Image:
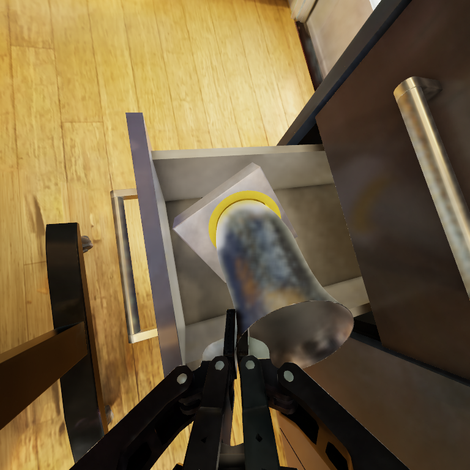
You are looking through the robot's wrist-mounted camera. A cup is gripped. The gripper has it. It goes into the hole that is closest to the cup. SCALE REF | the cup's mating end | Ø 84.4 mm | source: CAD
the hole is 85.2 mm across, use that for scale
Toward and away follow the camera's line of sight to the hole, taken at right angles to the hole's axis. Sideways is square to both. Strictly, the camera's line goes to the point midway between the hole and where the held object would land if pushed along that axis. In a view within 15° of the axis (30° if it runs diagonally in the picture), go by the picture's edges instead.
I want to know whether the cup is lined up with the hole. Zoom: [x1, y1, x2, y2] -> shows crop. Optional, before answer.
[140, 190, 360, 410]
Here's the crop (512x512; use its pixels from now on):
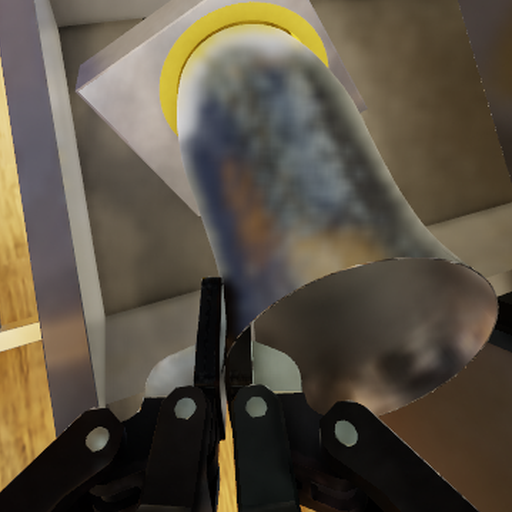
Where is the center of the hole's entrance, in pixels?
[246, 87]
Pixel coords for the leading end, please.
[246, 87]
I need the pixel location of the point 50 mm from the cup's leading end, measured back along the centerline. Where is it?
[267, 136]
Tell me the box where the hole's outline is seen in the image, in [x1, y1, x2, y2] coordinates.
[177, 20, 312, 145]
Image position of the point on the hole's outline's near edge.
[214, 30]
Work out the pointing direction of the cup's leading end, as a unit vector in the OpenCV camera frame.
[-0.15, -0.51, 0.85]
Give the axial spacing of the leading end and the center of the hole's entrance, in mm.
13.6 mm
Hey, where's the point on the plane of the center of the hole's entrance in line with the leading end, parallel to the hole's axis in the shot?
[241, 77]
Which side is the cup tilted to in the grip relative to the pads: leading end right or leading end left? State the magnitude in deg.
left, 10°
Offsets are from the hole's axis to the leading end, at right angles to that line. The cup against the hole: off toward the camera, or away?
toward the camera
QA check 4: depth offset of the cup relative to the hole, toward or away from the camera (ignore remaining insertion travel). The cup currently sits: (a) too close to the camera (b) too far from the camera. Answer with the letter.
a
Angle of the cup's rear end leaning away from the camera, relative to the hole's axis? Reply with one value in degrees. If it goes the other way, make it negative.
1
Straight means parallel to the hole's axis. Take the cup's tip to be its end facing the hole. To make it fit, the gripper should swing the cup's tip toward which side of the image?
Left
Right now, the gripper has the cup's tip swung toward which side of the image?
Right
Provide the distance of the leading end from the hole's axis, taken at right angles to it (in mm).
7.6 mm
